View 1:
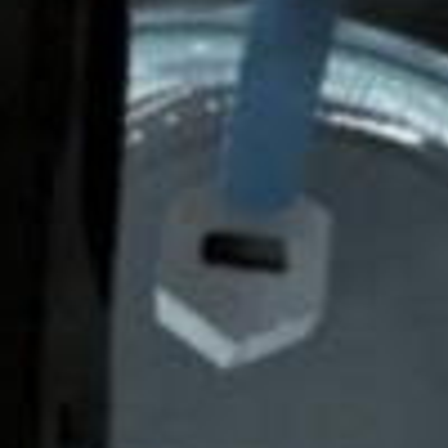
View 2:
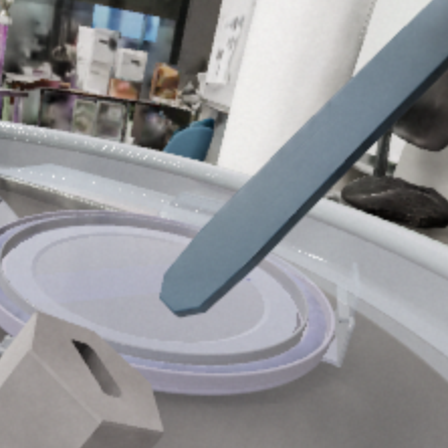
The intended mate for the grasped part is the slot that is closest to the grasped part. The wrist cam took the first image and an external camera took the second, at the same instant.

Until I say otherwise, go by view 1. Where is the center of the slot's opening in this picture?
(245, 251)
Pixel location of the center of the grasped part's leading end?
(256, 206)
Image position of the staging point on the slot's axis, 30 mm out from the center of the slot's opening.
(256, 208)
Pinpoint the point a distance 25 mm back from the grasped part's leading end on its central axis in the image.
(268, 132)
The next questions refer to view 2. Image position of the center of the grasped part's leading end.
(168, 308)
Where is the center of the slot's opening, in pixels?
(97, 368)
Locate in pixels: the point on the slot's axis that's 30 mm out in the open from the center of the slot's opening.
(219, 217)
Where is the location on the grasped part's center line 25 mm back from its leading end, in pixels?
(284, 191)
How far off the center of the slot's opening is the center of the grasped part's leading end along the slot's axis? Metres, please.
0.014 m
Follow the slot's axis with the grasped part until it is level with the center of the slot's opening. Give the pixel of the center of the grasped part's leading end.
(114, 374)
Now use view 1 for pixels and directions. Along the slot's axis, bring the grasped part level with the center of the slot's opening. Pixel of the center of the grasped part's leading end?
(251, 226)
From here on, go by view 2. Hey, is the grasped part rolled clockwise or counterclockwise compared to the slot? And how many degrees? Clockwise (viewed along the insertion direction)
3 degrees counterclockwise
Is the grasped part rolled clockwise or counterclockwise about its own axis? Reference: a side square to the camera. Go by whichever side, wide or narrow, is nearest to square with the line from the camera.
Clockwise
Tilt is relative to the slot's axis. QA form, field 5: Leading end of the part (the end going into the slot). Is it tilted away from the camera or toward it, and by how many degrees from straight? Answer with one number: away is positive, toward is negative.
-8°
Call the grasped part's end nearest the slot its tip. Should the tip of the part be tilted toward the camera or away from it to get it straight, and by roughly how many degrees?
Away from the camera, 8°
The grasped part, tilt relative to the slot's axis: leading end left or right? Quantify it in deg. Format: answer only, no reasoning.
5 degrees left
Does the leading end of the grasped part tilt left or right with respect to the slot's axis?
Left
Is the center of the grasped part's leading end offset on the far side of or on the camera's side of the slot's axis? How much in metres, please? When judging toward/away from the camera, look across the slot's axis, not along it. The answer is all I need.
0.003 m to the far side
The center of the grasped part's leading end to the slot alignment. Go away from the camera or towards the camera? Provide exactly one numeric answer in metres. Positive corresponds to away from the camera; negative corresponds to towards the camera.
-0.003
